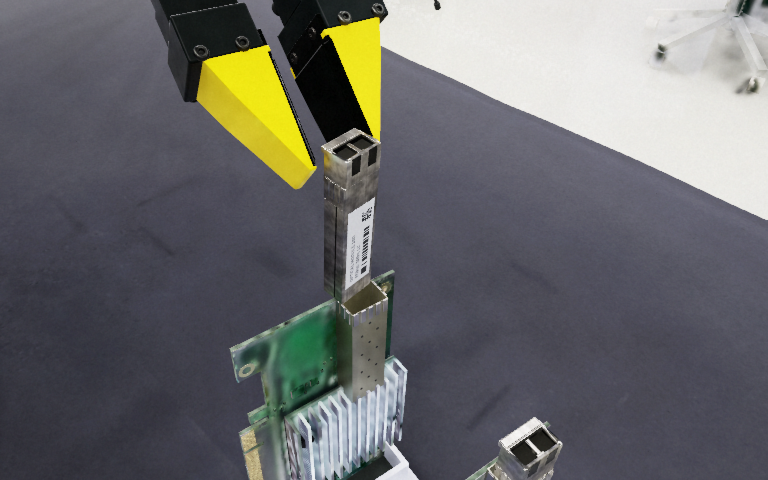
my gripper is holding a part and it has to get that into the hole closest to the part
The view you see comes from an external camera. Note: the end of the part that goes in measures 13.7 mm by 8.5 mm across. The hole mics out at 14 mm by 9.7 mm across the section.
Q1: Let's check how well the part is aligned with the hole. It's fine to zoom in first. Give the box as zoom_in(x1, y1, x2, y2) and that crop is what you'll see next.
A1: zoom_in(260, 170, 470, 380)
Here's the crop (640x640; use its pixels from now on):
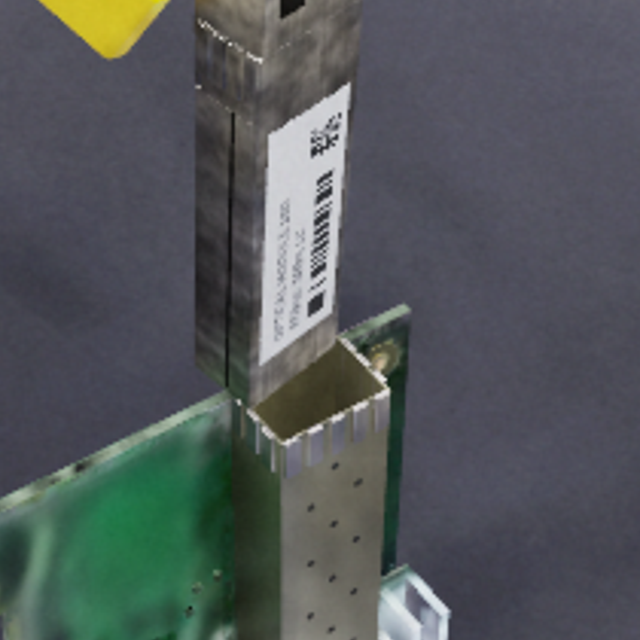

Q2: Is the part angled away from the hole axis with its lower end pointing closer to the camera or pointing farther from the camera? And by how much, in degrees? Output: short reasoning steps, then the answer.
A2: Lower end at (265, 358)
30 mm back along its center line: (274, 151)
If it were straight, that would be at (263, 142)
The difference has a component of 9.1 px closer to the camera
At about 6.57 px/mm, that's 9.1 / 6.57 = 1.4 mm
Its back end leans asin(1.4 / 30) = 3° that way, so its lower end points farther from the camera
=> Farther, 3°

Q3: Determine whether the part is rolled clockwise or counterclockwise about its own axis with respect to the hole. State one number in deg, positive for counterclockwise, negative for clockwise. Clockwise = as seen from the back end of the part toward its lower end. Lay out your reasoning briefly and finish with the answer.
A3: Across its lower end, its midline runs from (237, 337) to (293, 379)
Matched to the hole, that would run from (243, 333) to (287, 383)
So it's rolled about 12° counterclockwise
=> 12

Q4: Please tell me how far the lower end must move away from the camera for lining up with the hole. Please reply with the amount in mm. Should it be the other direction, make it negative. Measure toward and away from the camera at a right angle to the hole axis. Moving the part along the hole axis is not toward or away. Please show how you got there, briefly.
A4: Lower end at (265, 358), hole at (310, 388)
Gap along the axis ≈ 6.3 mm
Pushed straight in, it lands at (265, 398)
Its miss has a component of 9.8 px closer to the camera
Scale that way ≈ 6.66 px/mm
Offset = 9.8 / 6.66 = 1.5 mm
=> 1.5

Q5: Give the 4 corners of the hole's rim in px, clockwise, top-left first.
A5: (232, 388), (336, 337), (387, 389), (281, 442)

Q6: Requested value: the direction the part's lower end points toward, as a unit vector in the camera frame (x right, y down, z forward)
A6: [-0.07, 0.72, 0.69]

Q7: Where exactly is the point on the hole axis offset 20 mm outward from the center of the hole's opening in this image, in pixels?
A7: (311, 255)

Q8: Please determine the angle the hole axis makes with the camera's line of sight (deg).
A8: 43°
